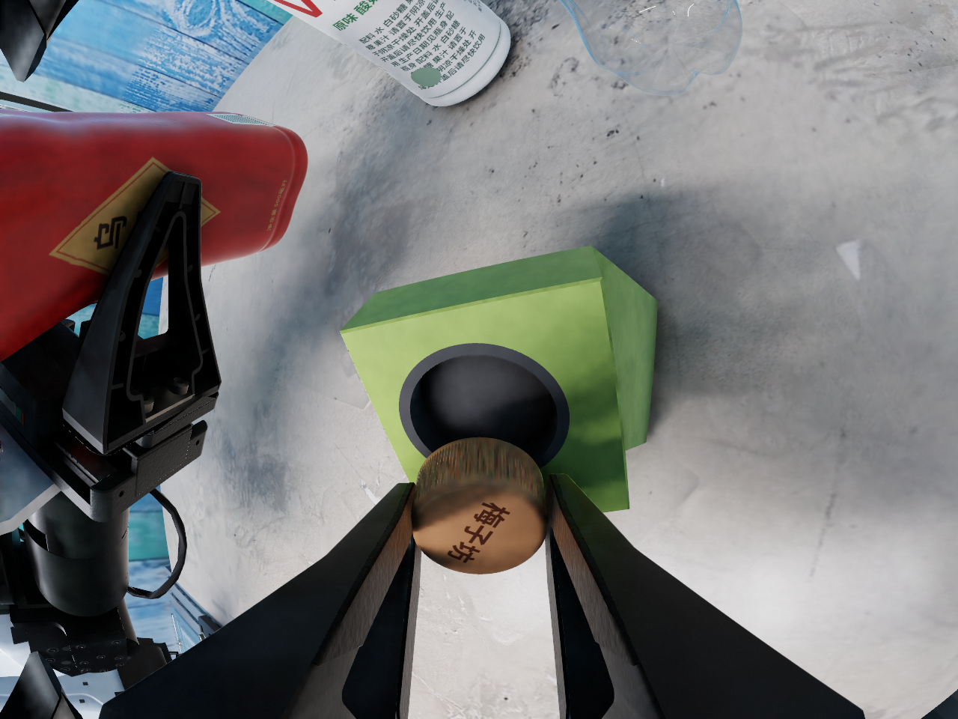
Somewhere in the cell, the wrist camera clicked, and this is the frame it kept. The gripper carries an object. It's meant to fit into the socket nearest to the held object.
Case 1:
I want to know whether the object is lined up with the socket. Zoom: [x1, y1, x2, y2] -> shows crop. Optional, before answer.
[350, 320, 680, 650]
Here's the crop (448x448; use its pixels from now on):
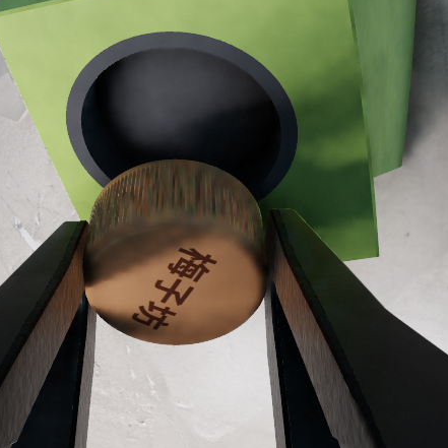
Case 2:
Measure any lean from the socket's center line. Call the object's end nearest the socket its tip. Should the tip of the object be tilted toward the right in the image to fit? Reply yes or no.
yes
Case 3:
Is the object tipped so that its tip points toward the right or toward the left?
Its tip points toward the left.
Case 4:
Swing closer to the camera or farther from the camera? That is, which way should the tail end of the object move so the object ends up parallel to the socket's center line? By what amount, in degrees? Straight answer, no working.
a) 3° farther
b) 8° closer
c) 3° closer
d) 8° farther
d
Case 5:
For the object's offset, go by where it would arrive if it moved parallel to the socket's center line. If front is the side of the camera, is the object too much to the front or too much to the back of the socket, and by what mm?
Too much to the back, 17.3 mm.
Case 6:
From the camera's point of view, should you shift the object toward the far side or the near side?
The near side
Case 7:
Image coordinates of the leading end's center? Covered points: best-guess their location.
(175, 229)
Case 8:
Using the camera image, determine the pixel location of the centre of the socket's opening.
(179, 136)
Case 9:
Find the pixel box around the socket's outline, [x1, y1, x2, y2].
[81, 47, 280, 208]
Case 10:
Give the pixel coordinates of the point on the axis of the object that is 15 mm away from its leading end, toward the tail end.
(174, 290)
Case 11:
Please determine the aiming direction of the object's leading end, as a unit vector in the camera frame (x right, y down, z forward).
[0.02, -0.39, 0.92]
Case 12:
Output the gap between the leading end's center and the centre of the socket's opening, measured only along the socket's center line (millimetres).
4.3 mm
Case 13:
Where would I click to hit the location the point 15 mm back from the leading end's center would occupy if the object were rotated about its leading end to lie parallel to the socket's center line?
(162, 296)
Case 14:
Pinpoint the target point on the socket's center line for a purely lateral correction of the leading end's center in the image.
(175, 152)
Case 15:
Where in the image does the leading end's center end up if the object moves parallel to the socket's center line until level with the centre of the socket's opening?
(179, 212)
